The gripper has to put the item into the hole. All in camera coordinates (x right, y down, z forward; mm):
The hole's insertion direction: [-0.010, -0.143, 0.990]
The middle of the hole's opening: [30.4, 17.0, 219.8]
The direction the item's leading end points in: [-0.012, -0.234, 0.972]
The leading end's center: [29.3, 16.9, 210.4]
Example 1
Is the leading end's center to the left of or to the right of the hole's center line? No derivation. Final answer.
left

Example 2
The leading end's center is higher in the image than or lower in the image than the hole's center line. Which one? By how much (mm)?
higher, 1.4 mm

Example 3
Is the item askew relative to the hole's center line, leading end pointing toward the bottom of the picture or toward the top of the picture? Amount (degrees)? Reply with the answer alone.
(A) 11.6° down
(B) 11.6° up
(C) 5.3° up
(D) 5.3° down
C
